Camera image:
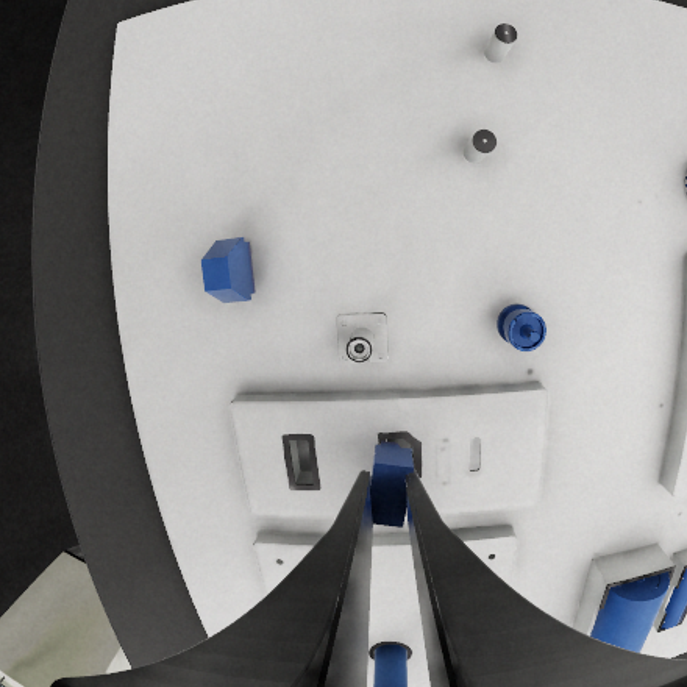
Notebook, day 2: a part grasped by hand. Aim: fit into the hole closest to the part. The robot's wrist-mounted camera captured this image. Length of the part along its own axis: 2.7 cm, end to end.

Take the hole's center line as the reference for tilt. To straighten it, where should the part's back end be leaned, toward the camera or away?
It should be leaned away from the camera.
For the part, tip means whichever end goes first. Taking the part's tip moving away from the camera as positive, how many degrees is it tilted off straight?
7°
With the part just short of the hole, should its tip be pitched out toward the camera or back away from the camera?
Out toward the camera
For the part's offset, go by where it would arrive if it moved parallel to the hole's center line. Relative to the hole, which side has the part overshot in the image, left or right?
Left
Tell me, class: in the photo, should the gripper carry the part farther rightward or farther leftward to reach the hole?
It should carry it farther rightward.
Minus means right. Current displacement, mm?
4 mm
